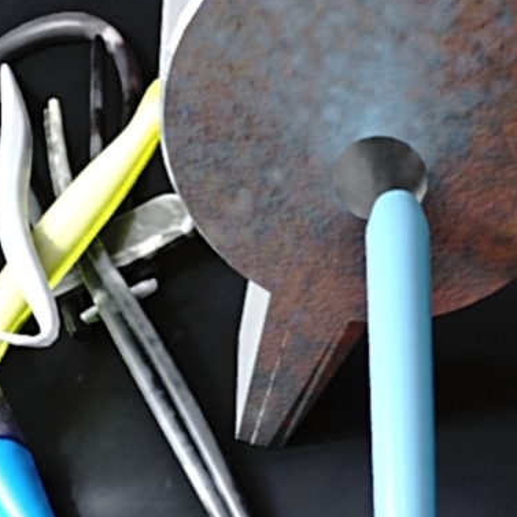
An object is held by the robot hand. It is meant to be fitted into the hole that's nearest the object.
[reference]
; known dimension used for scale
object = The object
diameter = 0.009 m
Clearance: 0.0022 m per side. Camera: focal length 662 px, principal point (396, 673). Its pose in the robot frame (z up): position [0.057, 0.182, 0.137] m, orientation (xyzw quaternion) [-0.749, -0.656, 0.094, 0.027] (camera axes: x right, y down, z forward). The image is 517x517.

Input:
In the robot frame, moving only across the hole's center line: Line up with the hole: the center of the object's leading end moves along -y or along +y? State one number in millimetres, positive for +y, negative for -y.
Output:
-2
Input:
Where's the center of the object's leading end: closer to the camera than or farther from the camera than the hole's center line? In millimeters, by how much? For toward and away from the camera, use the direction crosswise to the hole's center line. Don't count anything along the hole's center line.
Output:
Farther, 3 mm
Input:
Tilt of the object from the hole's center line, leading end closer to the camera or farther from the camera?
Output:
Closer
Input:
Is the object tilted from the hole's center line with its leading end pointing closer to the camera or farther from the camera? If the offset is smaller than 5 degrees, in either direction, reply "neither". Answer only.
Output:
neither
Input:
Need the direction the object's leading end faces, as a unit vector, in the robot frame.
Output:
[-0.99, 0.10, 0.07]
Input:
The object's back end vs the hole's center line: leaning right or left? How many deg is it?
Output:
Right, 1.0 degrees
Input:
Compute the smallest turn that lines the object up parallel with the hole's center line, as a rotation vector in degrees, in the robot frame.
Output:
[0, -4, -1]
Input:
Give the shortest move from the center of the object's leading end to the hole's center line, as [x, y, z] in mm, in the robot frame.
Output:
[-0.2, -2.1, 3.4]
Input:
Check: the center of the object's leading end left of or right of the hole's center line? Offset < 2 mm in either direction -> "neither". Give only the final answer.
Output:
Right
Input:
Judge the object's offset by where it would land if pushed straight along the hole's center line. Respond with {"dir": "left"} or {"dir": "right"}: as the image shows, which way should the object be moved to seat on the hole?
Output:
{"dir": "left"}
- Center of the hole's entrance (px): (380, 181)
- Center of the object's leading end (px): (397, 210)
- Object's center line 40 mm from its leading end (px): (405, 474)
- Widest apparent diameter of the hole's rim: 95 px
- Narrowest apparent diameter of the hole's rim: 85 px
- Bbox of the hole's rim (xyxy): [332, 135, 427, 220]
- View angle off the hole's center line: 43.8 degrees
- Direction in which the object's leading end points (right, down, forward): [-0.03, -0.99, 0.10]
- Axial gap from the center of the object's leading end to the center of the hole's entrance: 2 mm
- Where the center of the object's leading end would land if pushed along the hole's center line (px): (397, 200)
